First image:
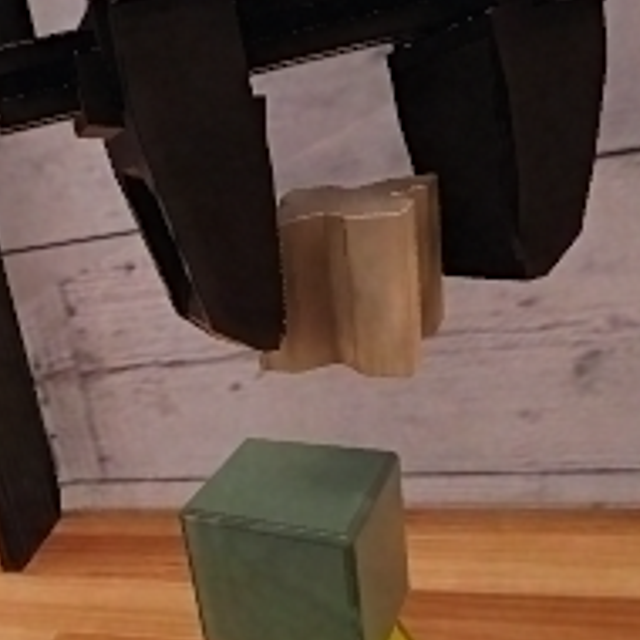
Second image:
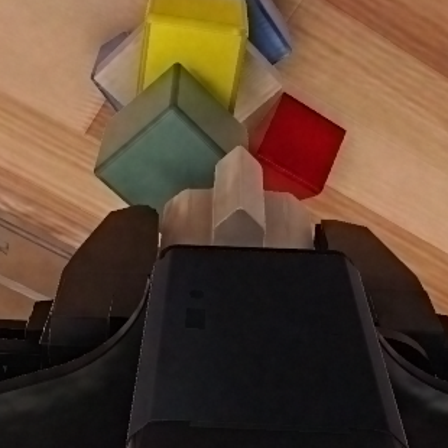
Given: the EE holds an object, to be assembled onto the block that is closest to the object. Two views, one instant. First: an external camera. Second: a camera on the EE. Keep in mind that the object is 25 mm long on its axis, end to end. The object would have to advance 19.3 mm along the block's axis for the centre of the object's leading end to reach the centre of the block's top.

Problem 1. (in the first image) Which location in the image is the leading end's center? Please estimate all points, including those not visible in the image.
[352, 344]

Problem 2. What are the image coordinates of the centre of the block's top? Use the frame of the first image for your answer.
[289, 478]

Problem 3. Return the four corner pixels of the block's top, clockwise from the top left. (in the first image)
[244, 434], [400, 447], [350, 540], [174, 511]

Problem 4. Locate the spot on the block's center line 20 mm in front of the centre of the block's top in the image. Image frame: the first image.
[273, 371]

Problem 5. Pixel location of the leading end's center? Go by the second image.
[236, 208]

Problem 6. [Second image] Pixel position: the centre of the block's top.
[171, 178]

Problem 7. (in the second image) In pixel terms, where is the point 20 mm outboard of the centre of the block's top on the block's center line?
[167, 220]

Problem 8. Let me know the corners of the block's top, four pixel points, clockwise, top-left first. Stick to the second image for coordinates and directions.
[90, 174], [172, 104], [253, 182], [171, 246]

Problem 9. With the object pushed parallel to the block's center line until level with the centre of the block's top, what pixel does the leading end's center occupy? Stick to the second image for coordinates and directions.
[235, 168]

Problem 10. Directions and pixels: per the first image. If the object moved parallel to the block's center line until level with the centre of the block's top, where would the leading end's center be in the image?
[363, 445]

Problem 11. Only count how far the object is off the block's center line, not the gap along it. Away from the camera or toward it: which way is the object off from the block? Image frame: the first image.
away

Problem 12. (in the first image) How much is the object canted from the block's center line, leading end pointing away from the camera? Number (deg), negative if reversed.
2

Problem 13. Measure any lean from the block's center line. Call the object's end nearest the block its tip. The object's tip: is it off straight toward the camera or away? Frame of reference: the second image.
Toward, by 2°.

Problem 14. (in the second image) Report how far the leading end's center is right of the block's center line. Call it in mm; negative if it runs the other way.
15.9
